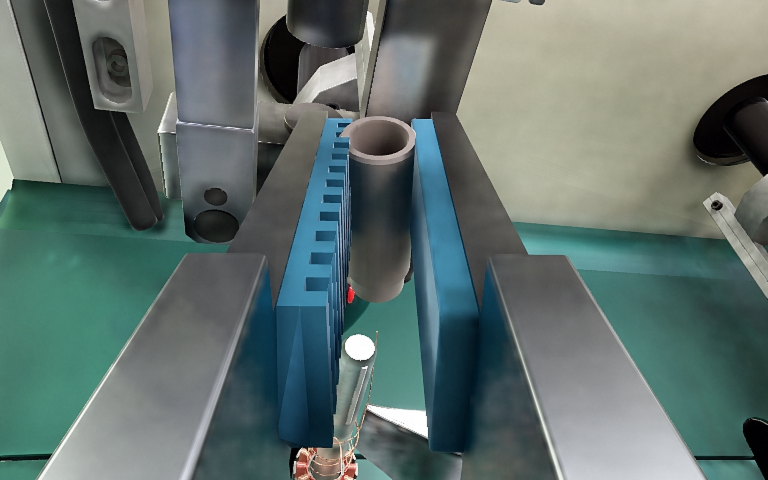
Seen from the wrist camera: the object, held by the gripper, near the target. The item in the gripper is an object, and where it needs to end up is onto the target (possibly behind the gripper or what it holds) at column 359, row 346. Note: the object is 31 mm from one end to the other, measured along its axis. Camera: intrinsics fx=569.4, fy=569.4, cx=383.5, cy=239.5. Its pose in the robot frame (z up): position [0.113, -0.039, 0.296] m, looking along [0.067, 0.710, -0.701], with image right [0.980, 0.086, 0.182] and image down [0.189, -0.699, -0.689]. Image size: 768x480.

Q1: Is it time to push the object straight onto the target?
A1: No. Tilt the object's back end 9° right, pivoting on its leading end. Then push it straight on.
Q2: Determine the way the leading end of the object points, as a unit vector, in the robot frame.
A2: [0.17, 0.02, -0.99]
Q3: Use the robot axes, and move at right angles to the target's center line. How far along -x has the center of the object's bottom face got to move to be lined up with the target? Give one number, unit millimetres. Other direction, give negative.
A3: -0.1
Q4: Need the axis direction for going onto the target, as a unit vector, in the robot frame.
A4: [0.00, 0.00, -1.00]
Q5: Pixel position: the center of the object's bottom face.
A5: [377, 282]
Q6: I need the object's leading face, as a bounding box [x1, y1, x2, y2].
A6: [350, 262, 404, 303]
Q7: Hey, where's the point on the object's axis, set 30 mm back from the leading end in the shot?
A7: [378, 140]
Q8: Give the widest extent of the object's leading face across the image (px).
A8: 54 px
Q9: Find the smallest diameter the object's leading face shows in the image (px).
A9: 41 px
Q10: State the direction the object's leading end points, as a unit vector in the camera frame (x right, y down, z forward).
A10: [-0.01, 0.70, 0.71]
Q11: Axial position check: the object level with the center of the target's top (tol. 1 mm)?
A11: No
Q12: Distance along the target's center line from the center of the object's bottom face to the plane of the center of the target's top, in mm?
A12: 20.7 mm
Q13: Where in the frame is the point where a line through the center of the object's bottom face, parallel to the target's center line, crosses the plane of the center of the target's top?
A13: [359, 347]
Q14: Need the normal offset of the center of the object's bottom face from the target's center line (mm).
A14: 0.3 mm
